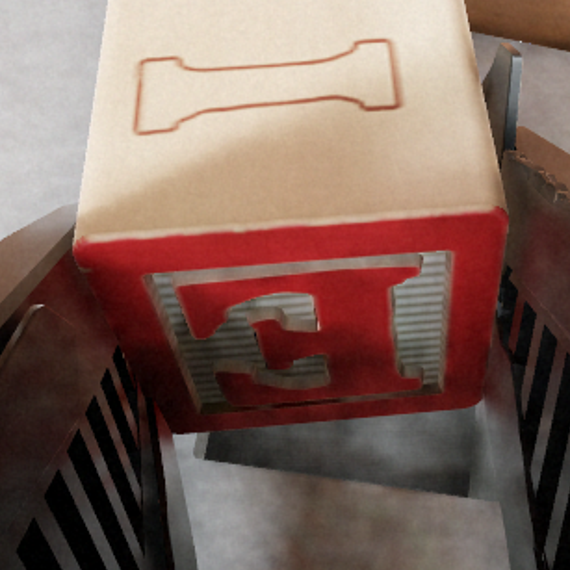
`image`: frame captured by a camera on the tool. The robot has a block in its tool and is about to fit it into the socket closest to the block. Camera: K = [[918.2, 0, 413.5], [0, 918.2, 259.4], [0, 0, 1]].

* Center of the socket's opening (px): (370,334)
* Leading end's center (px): (317,291)
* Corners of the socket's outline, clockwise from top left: (250,181), (520,229), (502,503), (191,458)
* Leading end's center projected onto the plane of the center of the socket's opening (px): (312,312)
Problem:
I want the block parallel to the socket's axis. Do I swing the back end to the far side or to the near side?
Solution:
Near side
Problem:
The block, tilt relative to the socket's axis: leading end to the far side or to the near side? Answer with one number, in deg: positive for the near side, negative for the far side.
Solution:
10
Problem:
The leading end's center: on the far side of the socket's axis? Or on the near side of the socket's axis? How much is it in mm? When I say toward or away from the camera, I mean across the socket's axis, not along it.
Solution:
Far side, 0.4 mm
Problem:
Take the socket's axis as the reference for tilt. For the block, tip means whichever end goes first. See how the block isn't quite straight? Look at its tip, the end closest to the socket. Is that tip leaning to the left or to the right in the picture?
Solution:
Right
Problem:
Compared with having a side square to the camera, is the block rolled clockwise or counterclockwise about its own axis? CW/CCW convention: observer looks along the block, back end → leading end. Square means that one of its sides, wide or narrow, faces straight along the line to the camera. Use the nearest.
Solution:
Clockwise
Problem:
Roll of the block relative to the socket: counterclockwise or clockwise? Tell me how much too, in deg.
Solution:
Counterclockwise, 11 degrees
